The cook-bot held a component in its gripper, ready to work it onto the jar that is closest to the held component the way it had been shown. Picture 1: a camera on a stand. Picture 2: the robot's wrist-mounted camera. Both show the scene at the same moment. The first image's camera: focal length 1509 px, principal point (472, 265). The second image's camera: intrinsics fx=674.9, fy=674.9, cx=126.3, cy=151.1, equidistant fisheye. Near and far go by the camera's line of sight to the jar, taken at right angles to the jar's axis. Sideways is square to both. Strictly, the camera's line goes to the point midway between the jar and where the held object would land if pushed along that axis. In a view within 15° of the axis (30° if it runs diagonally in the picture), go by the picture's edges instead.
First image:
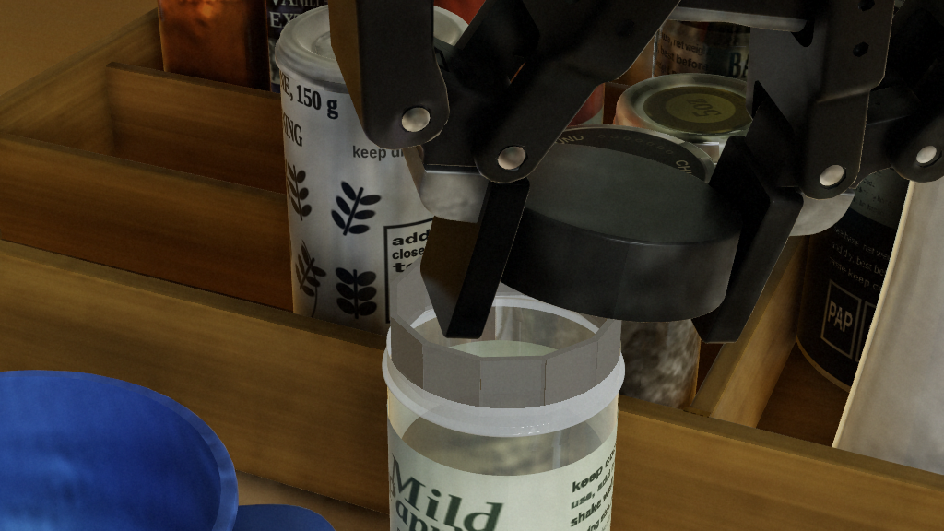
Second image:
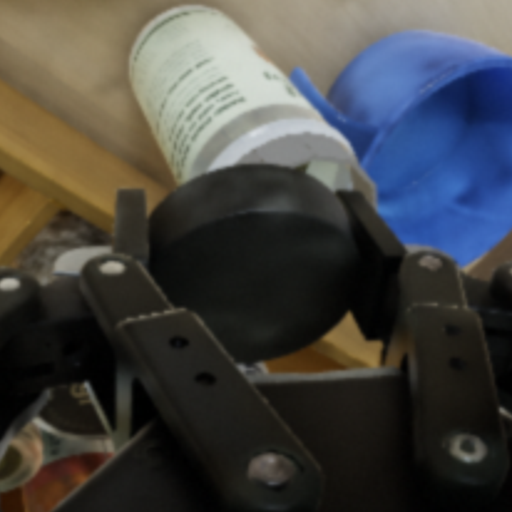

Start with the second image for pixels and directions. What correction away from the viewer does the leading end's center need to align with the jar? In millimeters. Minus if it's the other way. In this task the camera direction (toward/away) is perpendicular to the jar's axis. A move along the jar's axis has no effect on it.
10.6
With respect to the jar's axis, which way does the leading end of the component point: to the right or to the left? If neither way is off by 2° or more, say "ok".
Right
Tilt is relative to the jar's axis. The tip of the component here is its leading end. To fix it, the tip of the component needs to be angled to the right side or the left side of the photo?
It needs to be angled to the left side.
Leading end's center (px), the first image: (594, 263)
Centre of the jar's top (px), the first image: (504, 296)
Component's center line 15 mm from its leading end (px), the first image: (611, 191)
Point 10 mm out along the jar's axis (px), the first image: (505, 251)
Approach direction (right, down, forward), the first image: [-0.01, 0.86, 0.50]
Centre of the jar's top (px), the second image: (301, 231)
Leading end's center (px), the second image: (244, 249)
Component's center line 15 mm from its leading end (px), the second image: (252, 296)
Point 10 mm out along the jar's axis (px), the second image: (317, 256)
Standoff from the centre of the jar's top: 5.4 mm
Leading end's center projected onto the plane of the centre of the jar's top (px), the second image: (236, 236)
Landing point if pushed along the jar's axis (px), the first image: (593, 287)
